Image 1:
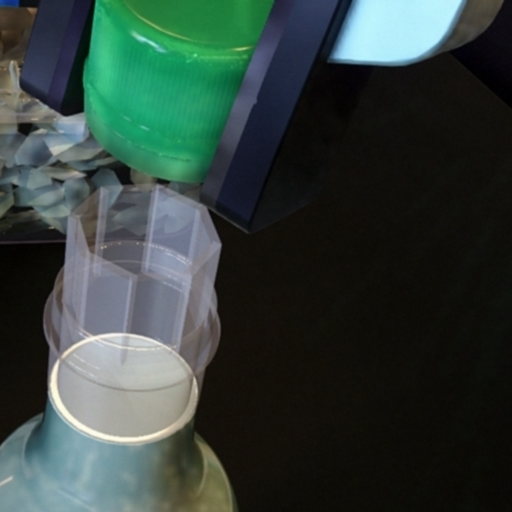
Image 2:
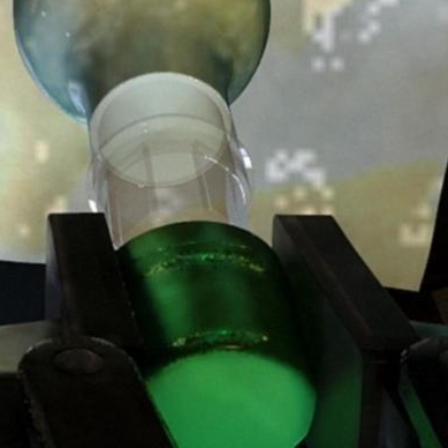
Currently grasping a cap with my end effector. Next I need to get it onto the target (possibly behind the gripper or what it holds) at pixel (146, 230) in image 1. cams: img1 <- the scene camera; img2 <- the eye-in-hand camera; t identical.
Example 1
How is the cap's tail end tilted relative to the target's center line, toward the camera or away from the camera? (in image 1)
Toward
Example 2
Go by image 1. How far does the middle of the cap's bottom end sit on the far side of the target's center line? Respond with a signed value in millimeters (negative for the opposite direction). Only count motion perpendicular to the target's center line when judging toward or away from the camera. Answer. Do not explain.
7.3
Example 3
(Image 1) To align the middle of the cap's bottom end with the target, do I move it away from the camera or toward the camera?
Toward
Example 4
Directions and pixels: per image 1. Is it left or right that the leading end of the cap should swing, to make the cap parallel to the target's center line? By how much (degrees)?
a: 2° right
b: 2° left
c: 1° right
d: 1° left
a
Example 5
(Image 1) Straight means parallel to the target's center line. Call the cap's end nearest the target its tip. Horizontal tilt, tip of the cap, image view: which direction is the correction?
Right
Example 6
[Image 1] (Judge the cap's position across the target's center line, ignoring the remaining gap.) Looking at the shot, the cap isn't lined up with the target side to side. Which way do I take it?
Left
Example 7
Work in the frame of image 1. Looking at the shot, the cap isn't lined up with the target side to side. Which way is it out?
Right
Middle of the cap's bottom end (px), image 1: (179, 117)
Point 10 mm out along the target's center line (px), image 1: (154, 171)
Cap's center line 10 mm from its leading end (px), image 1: (191, 55)
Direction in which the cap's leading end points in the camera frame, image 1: [-0.18, 0.63, 0.76]
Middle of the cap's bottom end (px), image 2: (187, 291)
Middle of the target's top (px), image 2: (184, 262)
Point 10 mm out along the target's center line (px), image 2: (193, 313)
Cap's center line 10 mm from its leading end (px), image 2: (202, 351)
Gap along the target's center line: 13.7 mm
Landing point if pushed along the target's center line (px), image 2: (175, 221)
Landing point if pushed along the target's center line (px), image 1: (168, 199)
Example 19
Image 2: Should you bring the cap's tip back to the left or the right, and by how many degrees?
The right, 3°
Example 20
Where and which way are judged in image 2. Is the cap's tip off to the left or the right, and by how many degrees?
The left, 3°
